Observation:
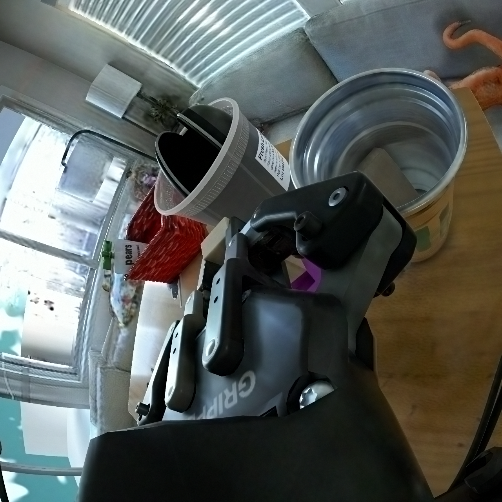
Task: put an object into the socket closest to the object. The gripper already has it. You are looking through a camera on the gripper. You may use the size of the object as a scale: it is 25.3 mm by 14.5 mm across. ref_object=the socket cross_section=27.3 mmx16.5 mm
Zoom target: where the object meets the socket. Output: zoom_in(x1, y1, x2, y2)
zoom_in(190, 190, 360, 360)
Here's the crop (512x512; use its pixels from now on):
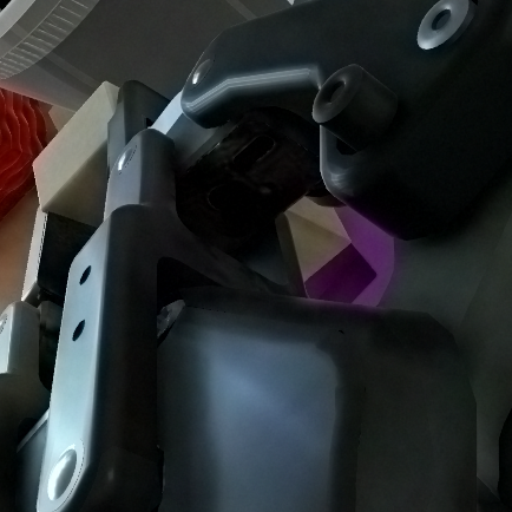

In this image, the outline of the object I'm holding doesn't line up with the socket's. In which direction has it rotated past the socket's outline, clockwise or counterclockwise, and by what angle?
Clockwise, 10°.

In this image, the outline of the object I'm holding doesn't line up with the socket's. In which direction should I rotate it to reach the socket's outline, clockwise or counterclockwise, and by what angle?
Counterclockwise, 10°.

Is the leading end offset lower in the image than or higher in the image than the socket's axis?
Higher

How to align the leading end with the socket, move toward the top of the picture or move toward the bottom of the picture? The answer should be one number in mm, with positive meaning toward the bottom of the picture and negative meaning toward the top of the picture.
7

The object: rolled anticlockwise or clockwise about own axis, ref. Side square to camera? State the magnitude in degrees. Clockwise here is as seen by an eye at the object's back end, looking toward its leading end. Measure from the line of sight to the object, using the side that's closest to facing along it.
33 degrees clockwise

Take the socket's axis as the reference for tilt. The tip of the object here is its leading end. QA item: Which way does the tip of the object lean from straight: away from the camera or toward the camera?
The tip leans 4° toward the camera.

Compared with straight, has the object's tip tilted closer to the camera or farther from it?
Closer to the camera.

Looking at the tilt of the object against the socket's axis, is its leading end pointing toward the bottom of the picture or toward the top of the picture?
Down

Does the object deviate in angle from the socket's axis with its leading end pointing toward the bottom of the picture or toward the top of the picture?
Down

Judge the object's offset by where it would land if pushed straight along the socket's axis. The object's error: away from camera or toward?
Toward the camera.

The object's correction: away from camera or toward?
Away from the camera.
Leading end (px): (306, 251)
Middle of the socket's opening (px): (330, 289)
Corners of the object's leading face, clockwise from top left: (262, 259), (330, 201), (353, 242), (280, 301)
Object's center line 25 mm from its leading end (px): (243, 223)
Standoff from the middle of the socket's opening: 28 mm
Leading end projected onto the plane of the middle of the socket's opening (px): (359, 272)
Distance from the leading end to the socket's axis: 10 mm
